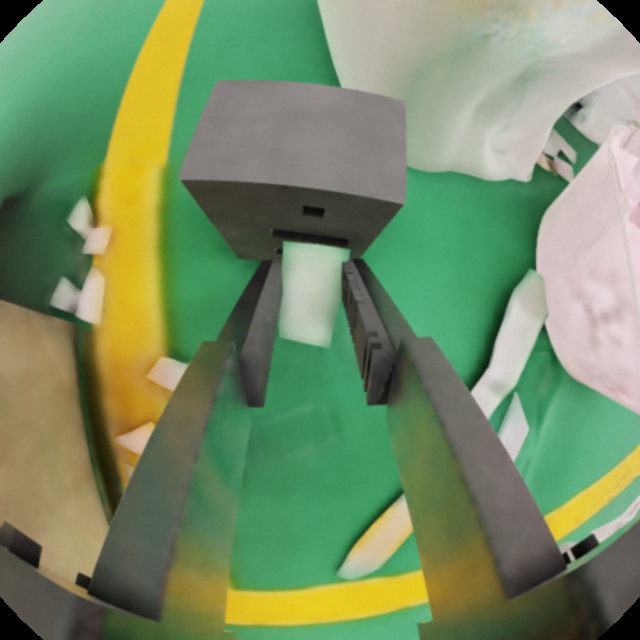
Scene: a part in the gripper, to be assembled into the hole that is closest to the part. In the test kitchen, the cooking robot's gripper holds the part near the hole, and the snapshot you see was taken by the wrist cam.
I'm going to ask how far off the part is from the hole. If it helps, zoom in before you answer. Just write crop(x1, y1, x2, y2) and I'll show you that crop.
crop(250, 170, 430, 350)
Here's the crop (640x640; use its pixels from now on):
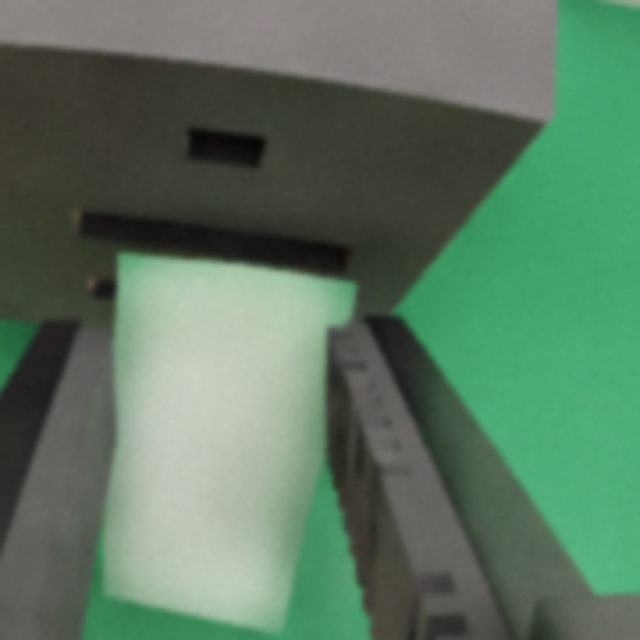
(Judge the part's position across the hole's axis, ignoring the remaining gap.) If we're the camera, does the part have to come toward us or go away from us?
away from us
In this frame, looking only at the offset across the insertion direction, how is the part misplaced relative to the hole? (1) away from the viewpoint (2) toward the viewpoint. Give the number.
2
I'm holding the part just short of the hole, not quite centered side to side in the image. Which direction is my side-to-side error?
Rightward.
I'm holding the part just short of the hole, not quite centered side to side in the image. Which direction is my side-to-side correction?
Leftward.
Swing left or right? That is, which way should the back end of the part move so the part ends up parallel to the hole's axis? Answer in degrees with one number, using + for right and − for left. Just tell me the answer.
1
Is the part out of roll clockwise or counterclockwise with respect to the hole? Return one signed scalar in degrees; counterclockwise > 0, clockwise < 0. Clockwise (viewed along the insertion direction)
7
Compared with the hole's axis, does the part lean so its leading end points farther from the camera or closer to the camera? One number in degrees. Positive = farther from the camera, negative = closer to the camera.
-12
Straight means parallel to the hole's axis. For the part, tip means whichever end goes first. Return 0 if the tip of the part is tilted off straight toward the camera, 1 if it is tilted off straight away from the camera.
0
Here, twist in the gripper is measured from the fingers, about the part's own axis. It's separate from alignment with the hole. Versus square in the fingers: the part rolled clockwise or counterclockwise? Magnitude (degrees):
counterclockwise, 7°
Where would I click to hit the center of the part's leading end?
(238, 265)
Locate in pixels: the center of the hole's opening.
(212, 241)
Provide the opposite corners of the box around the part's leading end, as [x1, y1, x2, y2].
[119, 248, 358, 283]
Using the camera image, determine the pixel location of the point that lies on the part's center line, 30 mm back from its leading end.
(195, 571)
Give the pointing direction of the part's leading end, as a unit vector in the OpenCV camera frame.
[0.14, -0.98, -0.15]
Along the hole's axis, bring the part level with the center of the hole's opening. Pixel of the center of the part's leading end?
(243, 228)
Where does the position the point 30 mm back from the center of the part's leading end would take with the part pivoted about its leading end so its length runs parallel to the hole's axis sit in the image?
(199, 578)
